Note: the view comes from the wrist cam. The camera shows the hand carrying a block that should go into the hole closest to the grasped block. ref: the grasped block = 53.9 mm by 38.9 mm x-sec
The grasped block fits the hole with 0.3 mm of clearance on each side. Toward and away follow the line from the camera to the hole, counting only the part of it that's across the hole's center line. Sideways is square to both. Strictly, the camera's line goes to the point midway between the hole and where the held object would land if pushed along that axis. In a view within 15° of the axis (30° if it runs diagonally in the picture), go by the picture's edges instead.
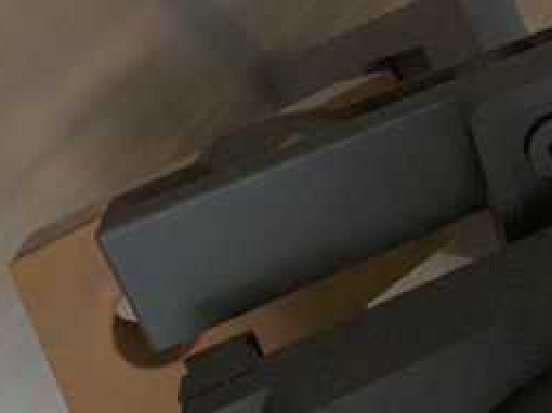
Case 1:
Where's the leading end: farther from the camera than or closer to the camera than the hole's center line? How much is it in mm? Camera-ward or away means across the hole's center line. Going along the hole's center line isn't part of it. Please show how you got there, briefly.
Leading end at (397,150), hole at (421,130)
Gap along the axis ≈ 9.5 mm
Pushed straight in, it lands at (418,136)
Its miss has a component of 6.0 px farther from the camera
Scale that way ≈ 1.61 px/mm
Offset = 6.0 / 1.61 = 3.7 mm
=> farther, 3.7 mm
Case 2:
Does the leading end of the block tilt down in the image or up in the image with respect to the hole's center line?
down
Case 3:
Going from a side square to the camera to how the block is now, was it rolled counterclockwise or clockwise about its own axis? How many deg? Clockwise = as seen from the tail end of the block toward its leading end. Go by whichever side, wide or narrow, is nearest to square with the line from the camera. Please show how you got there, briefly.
Across its leading end, its midline runs from (365,75) to (430,225)
Square to the camera, that would run from (358,79) to (440,225)
So it's rolled about 14° clockwise
=> clockwise, 14°
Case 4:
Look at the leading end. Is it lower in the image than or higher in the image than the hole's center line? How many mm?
lower, 0.9 mm
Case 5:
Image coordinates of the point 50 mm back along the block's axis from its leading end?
(258,234)
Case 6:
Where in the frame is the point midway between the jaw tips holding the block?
(273,216)
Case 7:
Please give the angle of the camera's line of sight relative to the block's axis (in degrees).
66°
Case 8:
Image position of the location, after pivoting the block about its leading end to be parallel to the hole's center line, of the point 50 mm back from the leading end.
(265,238)
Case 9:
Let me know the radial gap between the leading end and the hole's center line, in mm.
3.9 mm
